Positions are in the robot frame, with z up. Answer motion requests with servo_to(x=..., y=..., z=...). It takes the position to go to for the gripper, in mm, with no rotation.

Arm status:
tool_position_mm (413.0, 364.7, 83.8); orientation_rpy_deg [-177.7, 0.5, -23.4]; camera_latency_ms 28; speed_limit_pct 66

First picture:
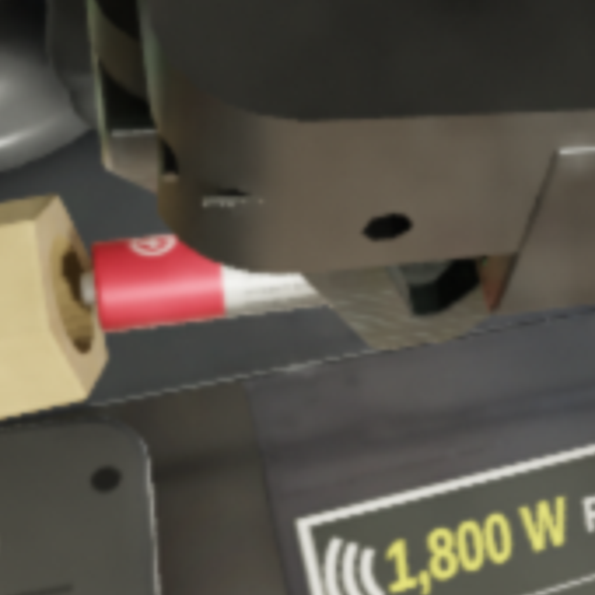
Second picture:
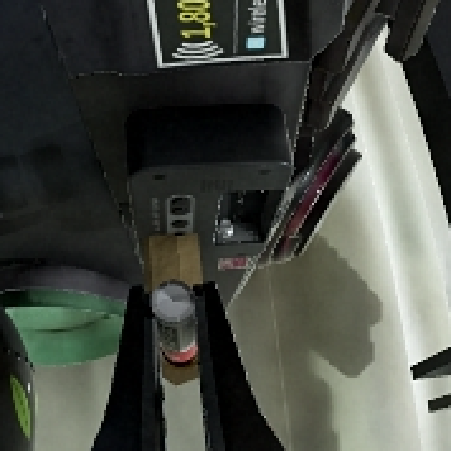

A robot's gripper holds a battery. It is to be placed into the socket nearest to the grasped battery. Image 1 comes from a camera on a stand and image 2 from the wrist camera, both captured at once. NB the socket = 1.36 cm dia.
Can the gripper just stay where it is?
servo_to(x=413.0, y=364.7, z=83.8)
